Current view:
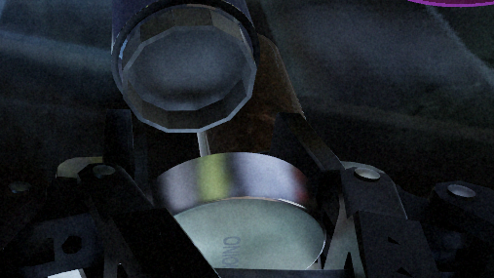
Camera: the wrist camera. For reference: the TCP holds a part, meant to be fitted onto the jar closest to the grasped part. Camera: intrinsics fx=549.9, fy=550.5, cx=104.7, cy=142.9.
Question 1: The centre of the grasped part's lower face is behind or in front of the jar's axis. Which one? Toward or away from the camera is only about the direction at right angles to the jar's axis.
behind

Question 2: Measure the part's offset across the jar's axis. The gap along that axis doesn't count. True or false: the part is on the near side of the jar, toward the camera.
False

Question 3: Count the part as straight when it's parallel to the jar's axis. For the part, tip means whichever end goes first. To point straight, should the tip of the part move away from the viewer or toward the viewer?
away
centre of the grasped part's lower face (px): (222, 209)
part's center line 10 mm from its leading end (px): (228, 244)
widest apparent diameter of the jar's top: 135 px
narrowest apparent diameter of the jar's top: 106 px
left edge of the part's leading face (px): (137, 221)
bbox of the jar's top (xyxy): [122, 25, 255, 133]
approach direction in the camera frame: [0.02, -0.68, 0.74]
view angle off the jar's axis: 37 deg
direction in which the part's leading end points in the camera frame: [0.00, -0.74, 0.68]
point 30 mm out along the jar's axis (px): (199, 158)
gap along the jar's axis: 34.2 mm
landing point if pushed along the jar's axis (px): (206, 120)
